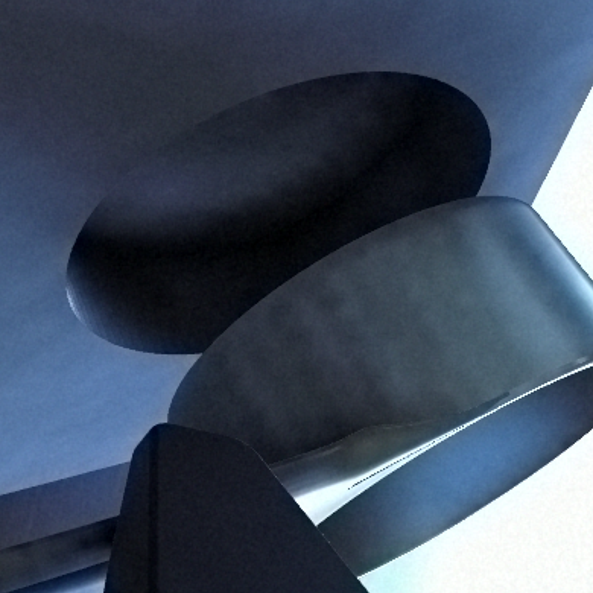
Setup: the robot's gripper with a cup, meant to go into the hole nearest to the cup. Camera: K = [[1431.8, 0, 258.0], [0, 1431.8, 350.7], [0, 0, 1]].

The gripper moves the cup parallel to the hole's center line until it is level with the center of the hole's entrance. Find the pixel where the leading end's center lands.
(314, 246)
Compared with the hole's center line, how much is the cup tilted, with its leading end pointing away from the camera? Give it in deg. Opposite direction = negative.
-8.4
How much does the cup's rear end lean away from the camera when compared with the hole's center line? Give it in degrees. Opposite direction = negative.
8.4
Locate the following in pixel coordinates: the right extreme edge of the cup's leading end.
(529, 212)
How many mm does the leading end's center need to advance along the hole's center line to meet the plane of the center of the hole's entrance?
12 mm
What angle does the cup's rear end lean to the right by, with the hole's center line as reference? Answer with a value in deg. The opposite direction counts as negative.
7.0
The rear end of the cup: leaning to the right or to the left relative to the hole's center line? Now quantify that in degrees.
right, 7.0 degrees
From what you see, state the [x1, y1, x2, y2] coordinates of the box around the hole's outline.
[65, 71, 491, 354]
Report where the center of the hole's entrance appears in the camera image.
(283, 228)
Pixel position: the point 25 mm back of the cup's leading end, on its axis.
(450, 485)
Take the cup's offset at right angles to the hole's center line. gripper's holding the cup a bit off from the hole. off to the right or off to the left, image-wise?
to the right
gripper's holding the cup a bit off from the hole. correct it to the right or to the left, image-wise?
to the left
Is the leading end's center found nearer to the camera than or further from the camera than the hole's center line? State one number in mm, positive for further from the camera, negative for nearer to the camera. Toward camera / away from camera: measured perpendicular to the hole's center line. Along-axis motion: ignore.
7
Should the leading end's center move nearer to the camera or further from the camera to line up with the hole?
nearer
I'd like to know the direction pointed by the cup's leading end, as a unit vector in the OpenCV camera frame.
[-0.48, -0.82, 0.31]
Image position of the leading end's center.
(348, 320)
